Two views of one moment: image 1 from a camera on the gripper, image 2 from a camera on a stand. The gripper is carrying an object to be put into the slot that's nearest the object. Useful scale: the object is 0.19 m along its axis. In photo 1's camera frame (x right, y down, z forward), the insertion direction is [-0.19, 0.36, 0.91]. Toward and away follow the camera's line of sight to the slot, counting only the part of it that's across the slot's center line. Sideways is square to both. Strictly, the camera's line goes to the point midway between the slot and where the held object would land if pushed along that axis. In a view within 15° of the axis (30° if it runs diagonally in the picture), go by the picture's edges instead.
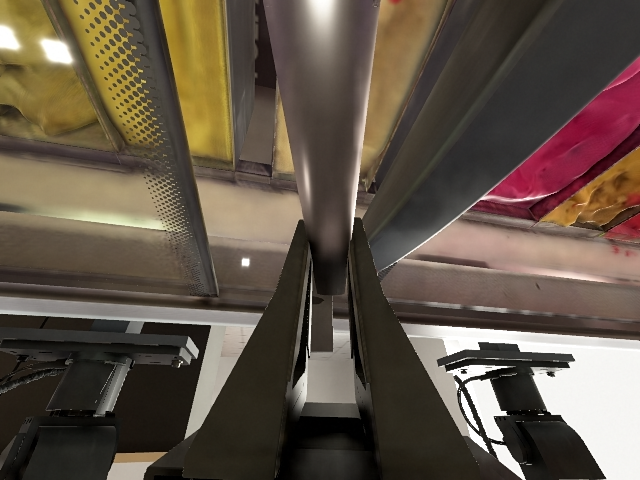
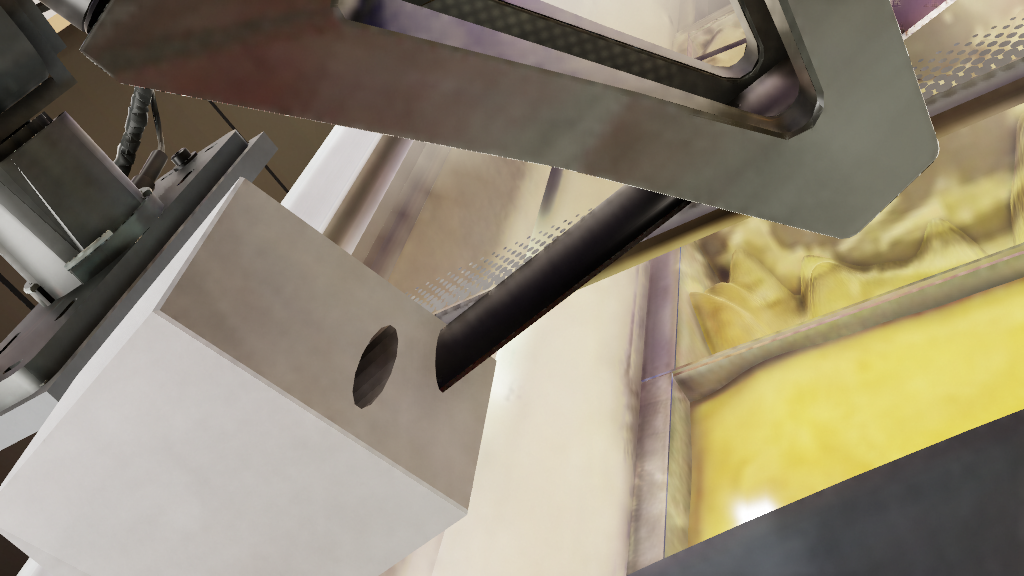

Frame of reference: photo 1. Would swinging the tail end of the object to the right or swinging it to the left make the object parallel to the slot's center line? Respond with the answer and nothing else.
Right

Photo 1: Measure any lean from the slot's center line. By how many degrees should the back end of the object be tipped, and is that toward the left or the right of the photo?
14°, toward the right.

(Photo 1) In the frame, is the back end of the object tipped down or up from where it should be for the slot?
up

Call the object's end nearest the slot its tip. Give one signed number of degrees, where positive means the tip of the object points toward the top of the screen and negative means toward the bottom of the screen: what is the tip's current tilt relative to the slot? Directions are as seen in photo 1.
-8

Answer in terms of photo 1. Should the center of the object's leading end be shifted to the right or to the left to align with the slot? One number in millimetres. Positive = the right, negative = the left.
-9.7

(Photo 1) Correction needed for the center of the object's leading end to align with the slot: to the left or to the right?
Left

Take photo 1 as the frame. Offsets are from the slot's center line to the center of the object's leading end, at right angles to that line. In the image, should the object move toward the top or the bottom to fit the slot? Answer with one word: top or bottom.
bottom
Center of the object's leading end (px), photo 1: (330, 293)
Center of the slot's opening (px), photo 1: (310, 300)
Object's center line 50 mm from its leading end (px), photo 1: (329, 256)
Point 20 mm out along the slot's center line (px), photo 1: (315, 295)
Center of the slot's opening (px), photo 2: (376, 364)
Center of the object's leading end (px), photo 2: (443, 358)
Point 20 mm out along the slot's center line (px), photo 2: (459, 290)
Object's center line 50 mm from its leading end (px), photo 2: (754, 116)
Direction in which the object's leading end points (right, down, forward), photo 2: [-0.76, 0.59, 0.27]
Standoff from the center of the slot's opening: 16.6 mm
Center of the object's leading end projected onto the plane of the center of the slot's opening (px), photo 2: (371, 418)
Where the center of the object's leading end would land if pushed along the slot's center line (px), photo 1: (324, 297)

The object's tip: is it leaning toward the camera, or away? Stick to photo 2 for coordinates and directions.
toward

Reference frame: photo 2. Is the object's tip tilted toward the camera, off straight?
Yes.
